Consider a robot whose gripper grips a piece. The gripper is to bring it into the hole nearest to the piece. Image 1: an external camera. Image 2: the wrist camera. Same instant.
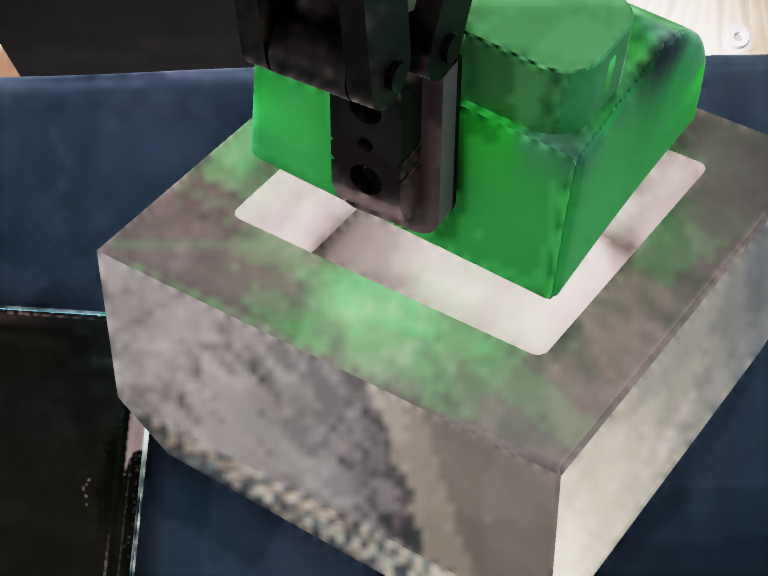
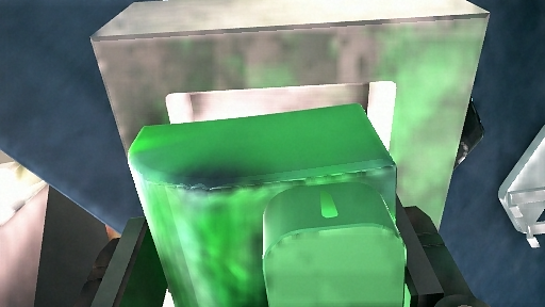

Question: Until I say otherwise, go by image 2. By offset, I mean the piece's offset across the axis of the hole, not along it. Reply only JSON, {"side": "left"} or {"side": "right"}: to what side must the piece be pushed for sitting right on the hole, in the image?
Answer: {"side": "right"}
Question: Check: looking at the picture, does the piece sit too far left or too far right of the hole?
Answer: Too far left
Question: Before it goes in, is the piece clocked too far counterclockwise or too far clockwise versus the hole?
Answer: counterclockwise
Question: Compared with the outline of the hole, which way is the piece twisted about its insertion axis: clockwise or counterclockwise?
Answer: It's twisted counterclockwise.
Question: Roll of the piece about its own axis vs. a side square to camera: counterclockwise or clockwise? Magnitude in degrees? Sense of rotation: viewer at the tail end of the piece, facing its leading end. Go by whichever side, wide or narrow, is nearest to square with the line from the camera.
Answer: Counterclockwise, 7°
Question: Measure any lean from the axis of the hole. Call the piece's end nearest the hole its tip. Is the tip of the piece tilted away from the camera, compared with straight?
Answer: Yes
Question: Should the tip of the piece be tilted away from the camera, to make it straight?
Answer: No
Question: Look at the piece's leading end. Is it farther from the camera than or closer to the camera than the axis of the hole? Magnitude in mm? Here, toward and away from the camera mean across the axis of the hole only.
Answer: Farther, 3.8 mm
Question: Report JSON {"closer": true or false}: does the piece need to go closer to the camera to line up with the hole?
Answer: {"closer": true}
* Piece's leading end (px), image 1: (475, 136)
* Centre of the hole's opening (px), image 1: (471, 189)
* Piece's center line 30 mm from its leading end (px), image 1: (493, 17)
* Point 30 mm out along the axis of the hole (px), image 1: (475, 66)
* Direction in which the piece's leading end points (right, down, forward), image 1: [-0.08, 0.68, 0.73]
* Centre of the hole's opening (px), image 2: (284, 188)
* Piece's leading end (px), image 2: (264, 212)
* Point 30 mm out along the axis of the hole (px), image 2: (289, 258)
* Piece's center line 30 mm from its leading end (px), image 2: (264, 282)
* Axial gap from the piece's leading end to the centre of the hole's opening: 7.2 mm
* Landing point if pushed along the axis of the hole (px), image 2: (264, 197)
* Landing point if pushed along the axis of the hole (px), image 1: (474, 164)
